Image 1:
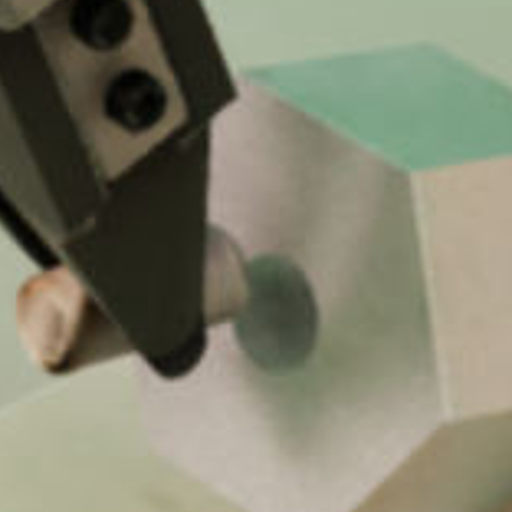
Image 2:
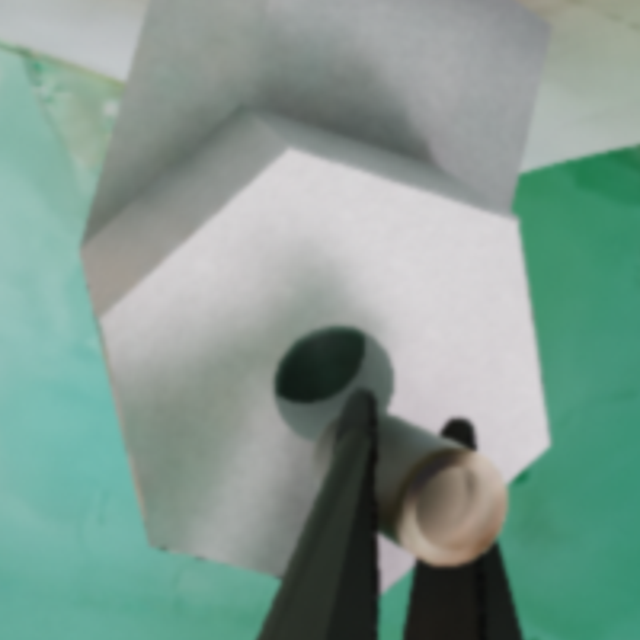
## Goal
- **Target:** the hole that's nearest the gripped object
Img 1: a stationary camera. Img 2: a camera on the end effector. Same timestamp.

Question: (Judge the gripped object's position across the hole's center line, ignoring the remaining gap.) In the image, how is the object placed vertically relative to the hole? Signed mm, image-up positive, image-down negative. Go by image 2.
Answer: -4.8 mm
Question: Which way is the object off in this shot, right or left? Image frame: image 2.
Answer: It's off to the right.
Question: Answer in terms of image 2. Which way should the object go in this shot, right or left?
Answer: It should go left.
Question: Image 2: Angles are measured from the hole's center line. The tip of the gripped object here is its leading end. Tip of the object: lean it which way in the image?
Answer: Right
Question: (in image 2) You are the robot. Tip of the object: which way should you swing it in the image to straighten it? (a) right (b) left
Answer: a
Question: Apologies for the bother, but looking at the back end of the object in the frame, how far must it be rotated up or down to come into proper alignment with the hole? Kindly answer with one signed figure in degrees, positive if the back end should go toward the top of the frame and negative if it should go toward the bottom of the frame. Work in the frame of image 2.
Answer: -8°
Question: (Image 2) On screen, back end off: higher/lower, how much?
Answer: Higher, 8°
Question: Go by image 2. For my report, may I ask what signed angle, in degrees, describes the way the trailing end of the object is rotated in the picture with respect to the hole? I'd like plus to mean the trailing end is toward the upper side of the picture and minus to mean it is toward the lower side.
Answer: +8°
